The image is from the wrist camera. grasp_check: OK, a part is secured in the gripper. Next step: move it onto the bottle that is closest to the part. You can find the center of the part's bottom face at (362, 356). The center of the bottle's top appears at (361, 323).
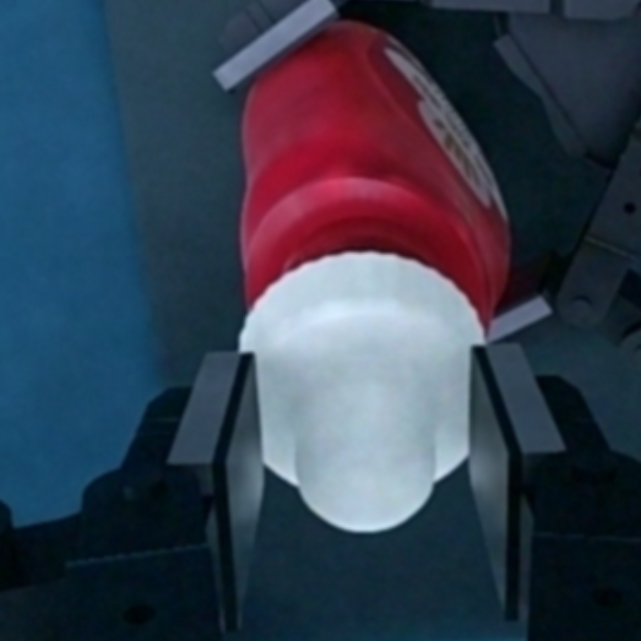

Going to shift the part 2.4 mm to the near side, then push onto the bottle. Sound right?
No. Tilt the part's tail end 5° left and 14° to the near side, pivoting on its leading end. Then make that move, and push it straight on.
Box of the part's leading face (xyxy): [239, 250, 485, 450]
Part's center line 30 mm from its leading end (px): (366, 487)
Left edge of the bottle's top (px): (269, 311)
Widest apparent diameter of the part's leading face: 245 px
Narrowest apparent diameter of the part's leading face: 198 px
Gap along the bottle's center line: 8.3 mm
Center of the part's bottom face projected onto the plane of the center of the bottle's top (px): (365, 337)
